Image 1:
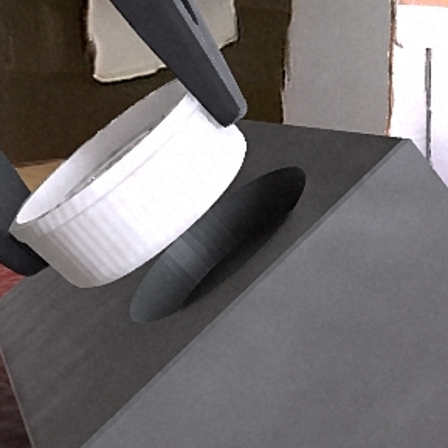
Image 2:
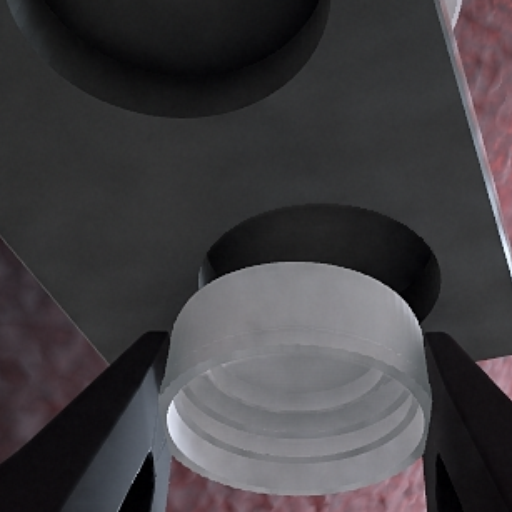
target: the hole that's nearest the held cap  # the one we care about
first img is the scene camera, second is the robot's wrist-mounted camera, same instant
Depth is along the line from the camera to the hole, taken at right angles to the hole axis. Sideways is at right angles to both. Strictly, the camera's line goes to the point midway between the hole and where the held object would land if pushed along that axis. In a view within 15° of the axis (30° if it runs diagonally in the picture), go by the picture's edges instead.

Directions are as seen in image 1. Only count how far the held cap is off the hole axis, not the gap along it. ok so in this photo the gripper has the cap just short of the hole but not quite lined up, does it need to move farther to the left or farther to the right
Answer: farther to the right
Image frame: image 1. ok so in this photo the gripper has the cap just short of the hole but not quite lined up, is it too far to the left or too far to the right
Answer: too far to the left
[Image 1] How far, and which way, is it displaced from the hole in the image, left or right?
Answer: 3 mm left
